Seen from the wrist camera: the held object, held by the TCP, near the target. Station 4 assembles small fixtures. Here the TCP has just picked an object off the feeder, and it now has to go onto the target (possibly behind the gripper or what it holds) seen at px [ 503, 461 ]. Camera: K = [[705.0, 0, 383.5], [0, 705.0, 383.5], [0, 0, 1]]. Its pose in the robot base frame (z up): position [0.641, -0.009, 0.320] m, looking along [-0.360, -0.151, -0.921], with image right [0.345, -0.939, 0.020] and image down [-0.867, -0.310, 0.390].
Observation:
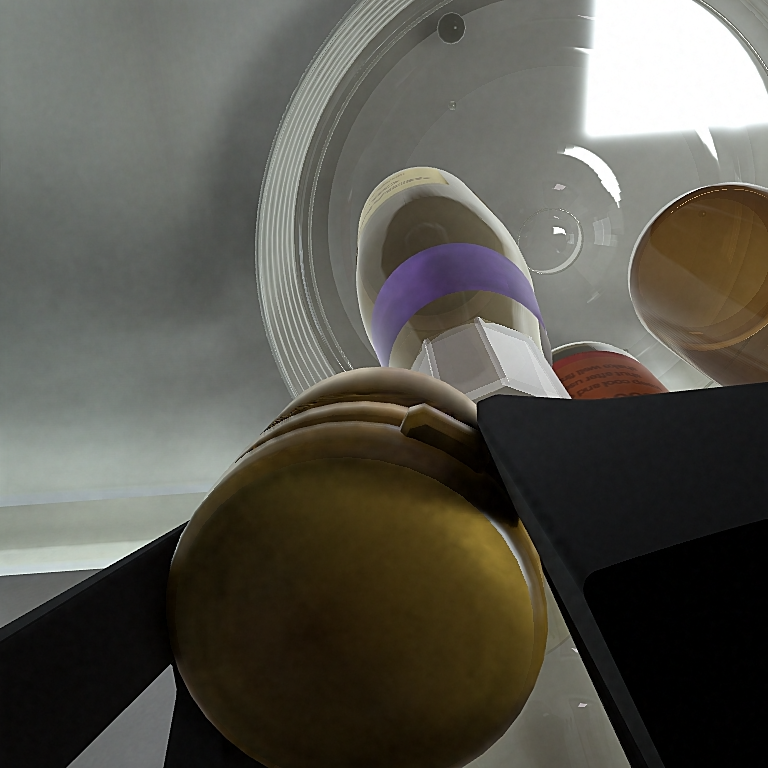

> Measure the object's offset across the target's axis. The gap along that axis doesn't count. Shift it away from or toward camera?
Away
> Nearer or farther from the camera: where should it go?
farther
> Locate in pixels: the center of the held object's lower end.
(383, 492)
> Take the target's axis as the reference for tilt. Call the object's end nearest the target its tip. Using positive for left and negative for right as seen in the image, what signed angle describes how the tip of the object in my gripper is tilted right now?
-4°
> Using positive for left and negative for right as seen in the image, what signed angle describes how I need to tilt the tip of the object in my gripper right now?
4°
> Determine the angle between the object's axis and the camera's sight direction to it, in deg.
21°
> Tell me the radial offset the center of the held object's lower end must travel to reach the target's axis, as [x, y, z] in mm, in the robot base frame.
[1.5, -19.8, 0.0]
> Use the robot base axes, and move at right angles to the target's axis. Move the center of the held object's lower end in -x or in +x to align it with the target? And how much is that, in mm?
+x, 2 mm
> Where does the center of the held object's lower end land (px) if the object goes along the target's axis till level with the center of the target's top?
(381, 431)
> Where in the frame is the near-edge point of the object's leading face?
(357, 367)
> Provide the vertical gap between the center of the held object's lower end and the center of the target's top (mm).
18 mm
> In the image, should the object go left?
No
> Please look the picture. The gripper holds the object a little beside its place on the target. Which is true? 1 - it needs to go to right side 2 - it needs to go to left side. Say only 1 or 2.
1
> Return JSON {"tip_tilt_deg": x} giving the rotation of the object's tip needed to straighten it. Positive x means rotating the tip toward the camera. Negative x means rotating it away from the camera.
{"tip_tilt_deg": 12}
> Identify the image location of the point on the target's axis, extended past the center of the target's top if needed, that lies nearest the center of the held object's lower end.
(526, 525)
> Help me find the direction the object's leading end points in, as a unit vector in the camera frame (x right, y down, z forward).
[0.09, -0.20, 0.98]
